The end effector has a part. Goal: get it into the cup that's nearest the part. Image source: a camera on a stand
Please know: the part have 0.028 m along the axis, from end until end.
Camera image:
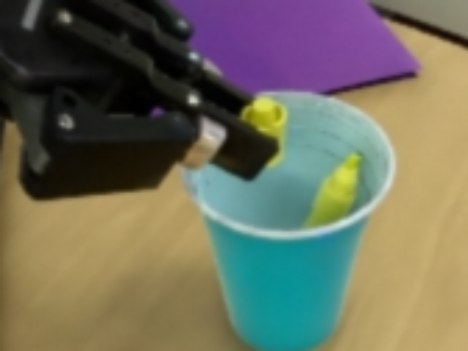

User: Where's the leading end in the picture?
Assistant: (266, 155)

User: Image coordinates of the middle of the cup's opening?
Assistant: (287, 154)

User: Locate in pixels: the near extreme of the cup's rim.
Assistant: (288, 231)

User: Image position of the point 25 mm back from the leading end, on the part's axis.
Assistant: (263, 109)

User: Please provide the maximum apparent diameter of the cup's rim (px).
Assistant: 203 px

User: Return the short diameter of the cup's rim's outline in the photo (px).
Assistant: 136 px

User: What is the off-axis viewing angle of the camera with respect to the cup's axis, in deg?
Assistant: 48°

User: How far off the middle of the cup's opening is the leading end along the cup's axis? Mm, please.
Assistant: 7 mm

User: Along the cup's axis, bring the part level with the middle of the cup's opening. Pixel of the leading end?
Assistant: (266, 168)

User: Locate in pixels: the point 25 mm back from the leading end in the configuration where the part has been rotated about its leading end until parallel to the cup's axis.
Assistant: (266, 109)

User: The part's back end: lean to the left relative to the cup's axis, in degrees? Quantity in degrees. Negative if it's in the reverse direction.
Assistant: 3

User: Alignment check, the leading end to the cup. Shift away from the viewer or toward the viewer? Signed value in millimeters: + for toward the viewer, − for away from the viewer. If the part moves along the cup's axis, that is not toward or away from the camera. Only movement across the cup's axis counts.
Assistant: -9
